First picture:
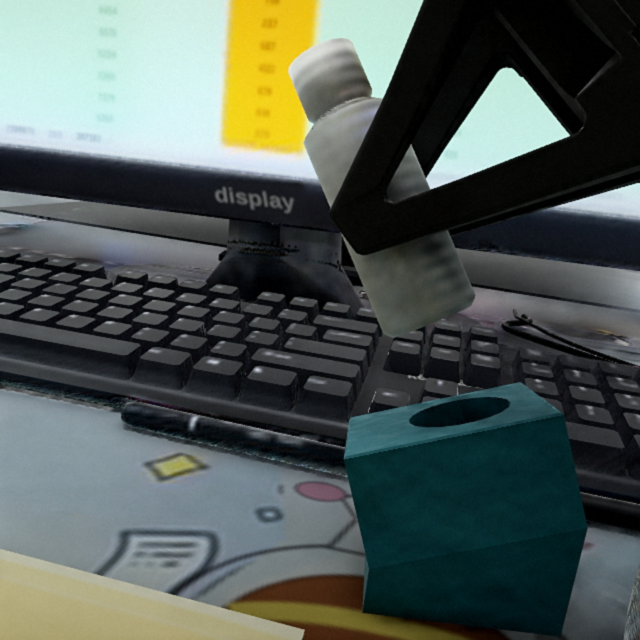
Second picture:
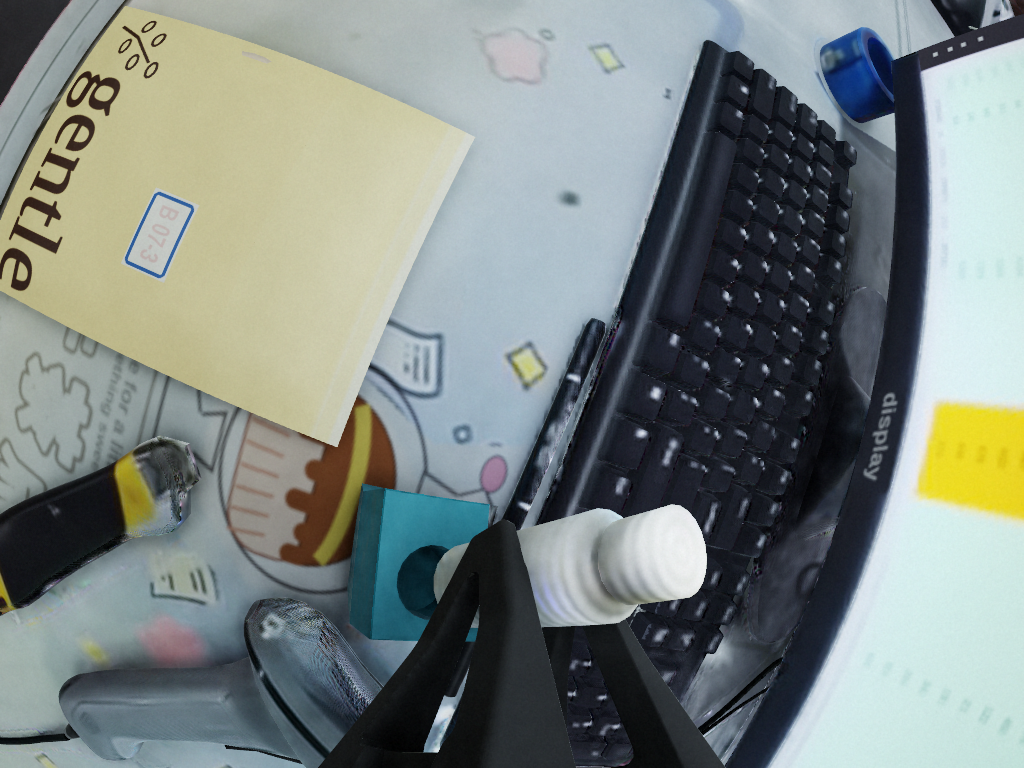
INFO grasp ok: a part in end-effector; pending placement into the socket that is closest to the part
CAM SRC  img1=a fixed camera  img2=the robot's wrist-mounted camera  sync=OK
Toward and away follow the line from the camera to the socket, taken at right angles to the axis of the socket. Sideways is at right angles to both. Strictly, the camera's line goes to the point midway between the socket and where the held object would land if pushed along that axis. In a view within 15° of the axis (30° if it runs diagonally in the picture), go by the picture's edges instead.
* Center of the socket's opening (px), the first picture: x=458, y=411
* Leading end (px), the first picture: x=431, y=321
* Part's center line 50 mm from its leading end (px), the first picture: x=360, y=154
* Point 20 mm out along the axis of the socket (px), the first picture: x=443, y=340
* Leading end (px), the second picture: x=468, y=585
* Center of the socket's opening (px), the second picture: x=433, y=582
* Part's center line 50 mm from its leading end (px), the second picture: x=581, y=570
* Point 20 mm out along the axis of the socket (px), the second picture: x=458, y=589
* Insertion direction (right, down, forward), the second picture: [-0.54, 0.24, 0.81]
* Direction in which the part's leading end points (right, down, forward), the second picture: [-0.60, 0.38, 0.70]
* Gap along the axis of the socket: 25.7 mm
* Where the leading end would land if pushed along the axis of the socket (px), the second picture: x=435, y=577
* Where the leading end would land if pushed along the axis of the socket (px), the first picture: x=451, y=412
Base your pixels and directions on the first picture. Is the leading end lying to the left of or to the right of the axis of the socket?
Left
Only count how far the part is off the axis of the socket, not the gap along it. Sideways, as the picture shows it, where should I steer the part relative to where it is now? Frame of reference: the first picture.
Further right
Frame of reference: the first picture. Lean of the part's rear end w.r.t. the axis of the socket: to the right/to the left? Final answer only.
Left
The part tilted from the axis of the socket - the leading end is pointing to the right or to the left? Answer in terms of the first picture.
Right
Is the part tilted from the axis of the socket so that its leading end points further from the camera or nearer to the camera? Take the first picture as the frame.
Nearer
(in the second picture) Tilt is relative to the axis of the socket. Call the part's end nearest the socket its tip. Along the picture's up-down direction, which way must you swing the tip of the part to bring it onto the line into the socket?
Upward
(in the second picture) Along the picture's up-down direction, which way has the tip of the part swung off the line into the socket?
Downward
